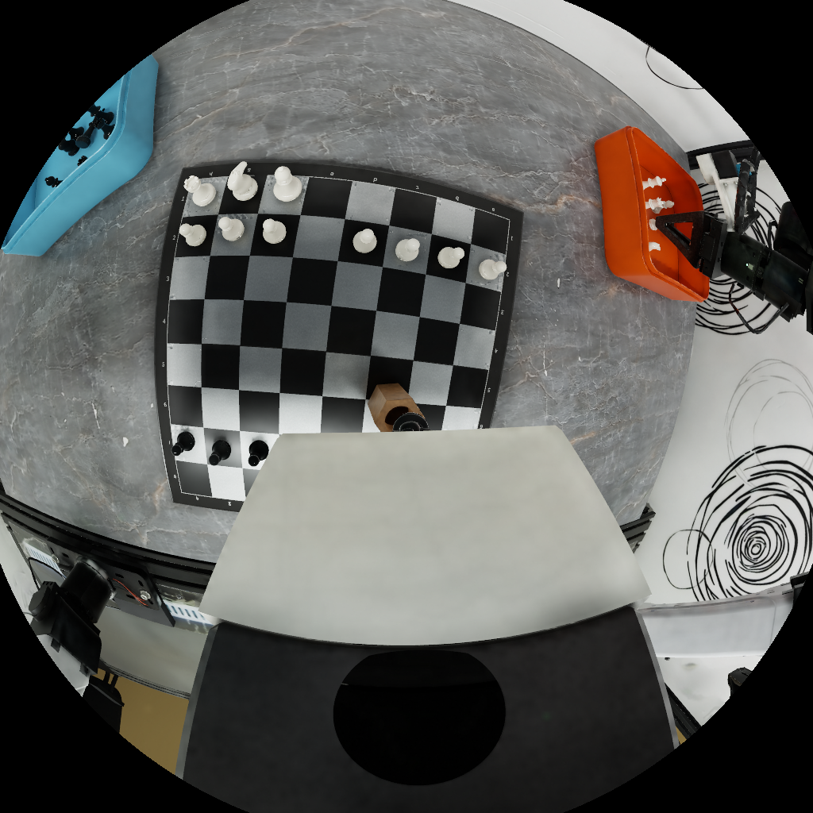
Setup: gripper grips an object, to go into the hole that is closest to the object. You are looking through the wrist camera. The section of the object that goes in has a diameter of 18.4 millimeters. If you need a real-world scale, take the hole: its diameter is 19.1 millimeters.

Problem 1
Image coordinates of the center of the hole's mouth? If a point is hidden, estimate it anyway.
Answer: [400, 421]

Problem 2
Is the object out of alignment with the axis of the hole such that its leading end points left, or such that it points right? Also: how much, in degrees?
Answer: 12 degrees right

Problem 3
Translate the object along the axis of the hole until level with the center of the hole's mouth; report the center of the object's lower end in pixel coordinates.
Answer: [400, 412]

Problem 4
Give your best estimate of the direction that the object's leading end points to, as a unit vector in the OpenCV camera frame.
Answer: [-0.01, -0.37, 0.93]

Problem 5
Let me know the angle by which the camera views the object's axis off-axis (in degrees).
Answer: 26

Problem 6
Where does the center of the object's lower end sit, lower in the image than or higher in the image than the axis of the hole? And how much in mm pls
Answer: 5.6 mm higher

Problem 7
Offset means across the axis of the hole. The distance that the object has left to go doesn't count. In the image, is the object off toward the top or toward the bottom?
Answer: Top

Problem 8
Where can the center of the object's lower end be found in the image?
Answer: [410, 427]

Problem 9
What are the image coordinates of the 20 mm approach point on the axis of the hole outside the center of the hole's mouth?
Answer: [407, 433]

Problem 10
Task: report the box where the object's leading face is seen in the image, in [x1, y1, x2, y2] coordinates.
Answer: [393, 411, 427, 442]
